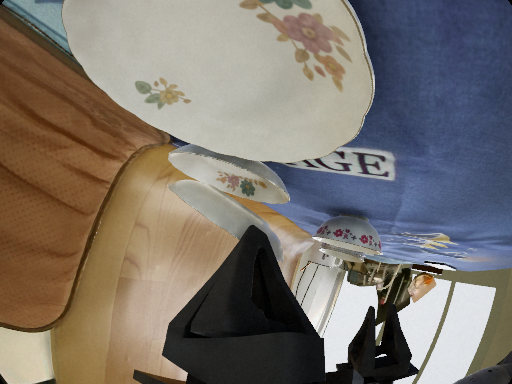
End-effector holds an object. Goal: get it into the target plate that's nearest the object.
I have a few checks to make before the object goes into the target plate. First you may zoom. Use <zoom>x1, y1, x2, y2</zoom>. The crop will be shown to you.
<zoom>50, 0, 360, 310</zoom>
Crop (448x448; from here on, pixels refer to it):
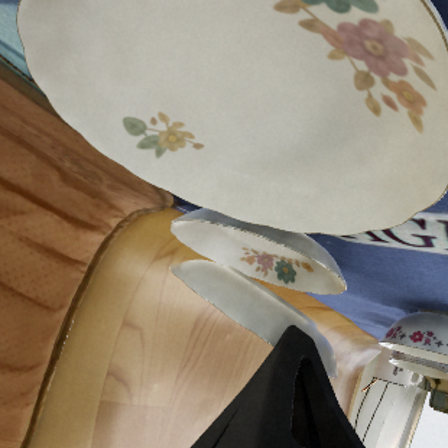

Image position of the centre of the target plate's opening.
(256, 262)

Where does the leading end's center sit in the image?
(271, 295)

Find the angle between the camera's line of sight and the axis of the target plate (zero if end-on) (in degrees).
78

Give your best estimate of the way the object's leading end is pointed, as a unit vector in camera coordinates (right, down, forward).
[0.54, -0.82, 0.15]

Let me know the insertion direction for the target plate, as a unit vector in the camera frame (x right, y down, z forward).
[0.31, -0.93, 0.20]

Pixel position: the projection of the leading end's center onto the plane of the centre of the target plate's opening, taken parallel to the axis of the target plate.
(281, 267)

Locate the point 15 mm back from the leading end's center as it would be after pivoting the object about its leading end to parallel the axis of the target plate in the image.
(263, 320)

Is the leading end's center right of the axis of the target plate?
yes

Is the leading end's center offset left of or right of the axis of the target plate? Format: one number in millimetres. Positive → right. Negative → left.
15.2

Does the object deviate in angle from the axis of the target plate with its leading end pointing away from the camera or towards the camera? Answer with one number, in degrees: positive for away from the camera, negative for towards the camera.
-4

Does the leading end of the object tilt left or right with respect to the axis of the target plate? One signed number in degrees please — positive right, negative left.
15

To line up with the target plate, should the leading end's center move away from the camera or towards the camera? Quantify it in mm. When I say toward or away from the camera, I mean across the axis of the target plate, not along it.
Hard to tell from this view: somewhere between 5.0 mm away and 23.0 mm away. A closer look or another angle would help.
